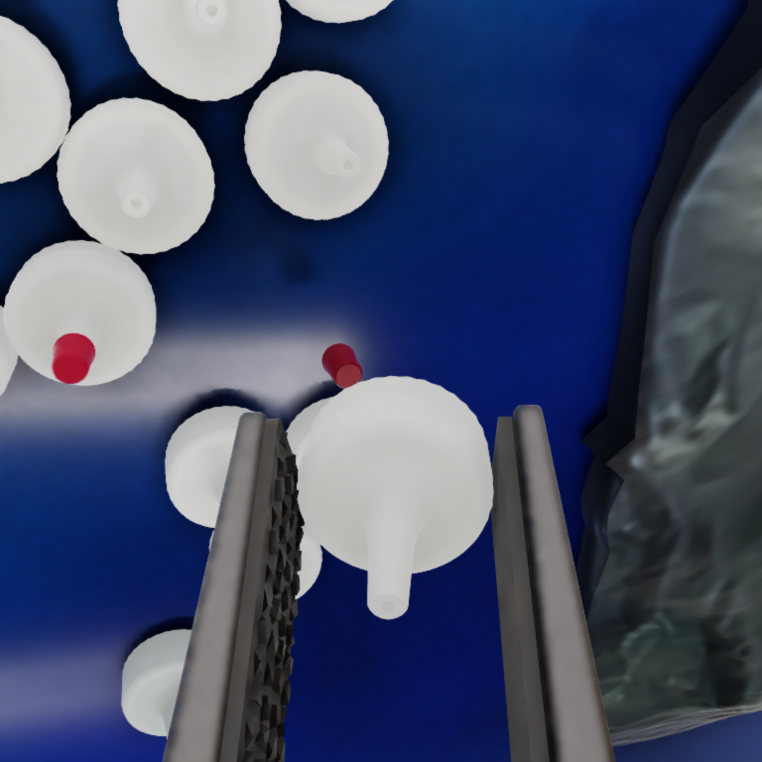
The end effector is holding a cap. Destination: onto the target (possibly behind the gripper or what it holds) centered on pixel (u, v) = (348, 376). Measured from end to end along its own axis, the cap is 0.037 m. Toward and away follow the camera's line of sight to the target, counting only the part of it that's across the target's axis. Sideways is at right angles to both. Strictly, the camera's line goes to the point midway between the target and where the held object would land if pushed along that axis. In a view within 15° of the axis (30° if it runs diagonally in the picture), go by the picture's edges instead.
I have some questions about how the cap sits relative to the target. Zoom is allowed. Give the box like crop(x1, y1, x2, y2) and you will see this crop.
crop(240, 340, 530, 630)
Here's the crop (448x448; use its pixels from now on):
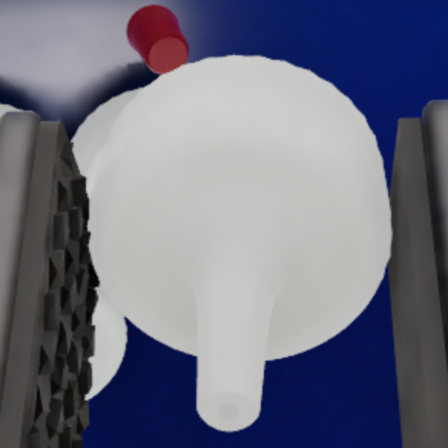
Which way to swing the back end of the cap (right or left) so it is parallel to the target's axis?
Right
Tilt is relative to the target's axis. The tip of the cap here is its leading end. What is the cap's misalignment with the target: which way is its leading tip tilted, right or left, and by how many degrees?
Right, 17 degrees
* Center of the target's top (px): (168, 55)
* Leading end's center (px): (241, 181)
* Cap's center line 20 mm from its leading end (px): (235, 286)
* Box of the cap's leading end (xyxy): [101, 53, 382, 294]
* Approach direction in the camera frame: [-0.29, -0.41, 0.86]
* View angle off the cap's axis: 32°
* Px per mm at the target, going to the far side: 6.0
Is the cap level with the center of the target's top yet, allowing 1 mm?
No
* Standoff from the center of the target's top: 36.5 mm
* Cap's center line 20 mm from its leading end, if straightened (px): (301, 281)
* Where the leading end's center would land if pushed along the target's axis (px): (165, 54)
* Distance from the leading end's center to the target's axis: 0.4 mm
